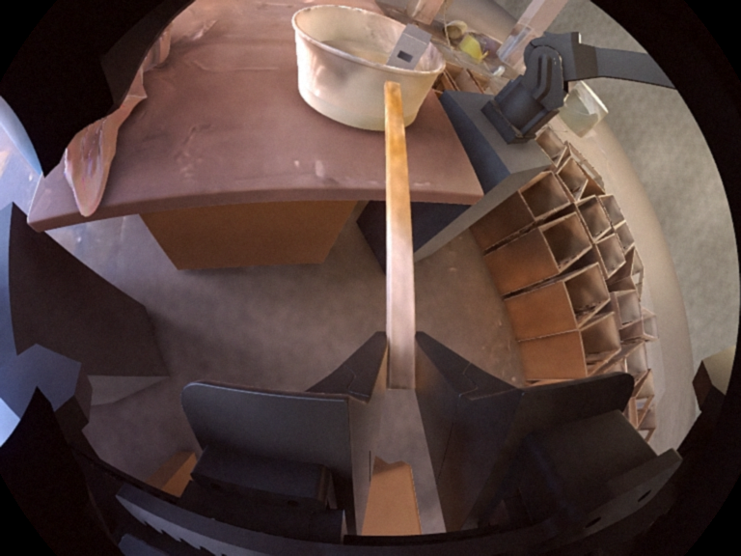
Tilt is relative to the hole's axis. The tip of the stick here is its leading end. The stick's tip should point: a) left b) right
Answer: b
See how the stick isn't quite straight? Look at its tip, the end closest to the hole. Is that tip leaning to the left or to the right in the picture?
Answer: Left
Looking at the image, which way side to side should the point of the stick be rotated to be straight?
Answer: Right
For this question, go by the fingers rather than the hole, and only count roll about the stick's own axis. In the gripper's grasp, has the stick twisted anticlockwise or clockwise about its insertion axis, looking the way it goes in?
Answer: Clockwise
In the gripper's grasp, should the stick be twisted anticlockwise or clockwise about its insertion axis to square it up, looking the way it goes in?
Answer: Anticlockwise
